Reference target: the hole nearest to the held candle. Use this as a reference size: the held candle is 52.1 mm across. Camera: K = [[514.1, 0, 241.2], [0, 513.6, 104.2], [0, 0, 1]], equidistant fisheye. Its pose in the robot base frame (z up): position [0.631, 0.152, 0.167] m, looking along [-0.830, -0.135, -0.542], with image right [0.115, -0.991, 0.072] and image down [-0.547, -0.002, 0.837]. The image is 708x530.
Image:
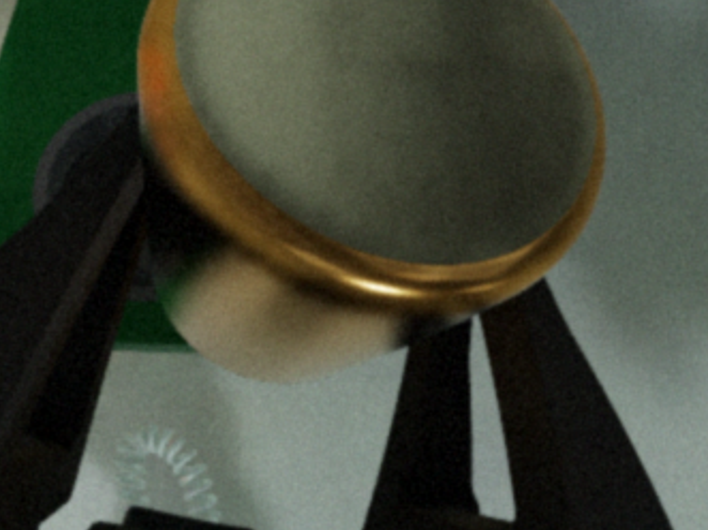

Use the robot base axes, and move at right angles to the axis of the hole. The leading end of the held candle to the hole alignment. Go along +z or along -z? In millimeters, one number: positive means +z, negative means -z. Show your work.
Move right ≈ -32.7 mm, along [0.00, -0.99, 0.17]
Move to the far side ≈ 22.2 mm, along [0.00, -0.17, -0.99]
z: -32.7 × 0.17 + 22.2 × -0.99 = -27.5 mm
So: -27.5
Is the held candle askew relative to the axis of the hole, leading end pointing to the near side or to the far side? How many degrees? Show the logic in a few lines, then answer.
If it were straight, the held candle would be seen about 21° from end-on
It's seen about 20° from end-on
Its tail end leans 21 - 20 = 1° to the near side, so its leading end points to the far side
So: far side, 1°
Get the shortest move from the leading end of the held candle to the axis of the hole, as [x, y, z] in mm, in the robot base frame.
[0.0, 28.4, -27.5]
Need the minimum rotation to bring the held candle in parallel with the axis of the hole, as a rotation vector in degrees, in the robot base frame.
[0, 1, -1]
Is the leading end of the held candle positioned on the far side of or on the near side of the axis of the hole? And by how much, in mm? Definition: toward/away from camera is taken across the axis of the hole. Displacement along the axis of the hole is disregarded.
near side, 22.2 mm
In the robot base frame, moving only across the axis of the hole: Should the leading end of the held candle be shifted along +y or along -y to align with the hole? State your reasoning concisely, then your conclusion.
Move right ≈ -32.7 mm, along [0.00, -0.99, 0.17]
Move to the far side ≈ 22.2 mm, along [0.00, -0.17, -0.99]
y: -32.7 × -0.99 + 22.2 × -0.17 = 28.6 mm
So: +y
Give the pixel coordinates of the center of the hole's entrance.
[146, 186]
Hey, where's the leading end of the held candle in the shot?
[285, 248]
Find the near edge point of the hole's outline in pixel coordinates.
[127, 284]
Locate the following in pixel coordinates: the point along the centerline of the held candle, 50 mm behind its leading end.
[368, 112]
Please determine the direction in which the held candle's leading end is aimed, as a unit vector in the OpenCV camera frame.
[-0.10, 0.54, 0.84]
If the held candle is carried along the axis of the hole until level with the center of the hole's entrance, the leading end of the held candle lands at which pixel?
[261, 285]
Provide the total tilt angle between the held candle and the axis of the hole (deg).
1°
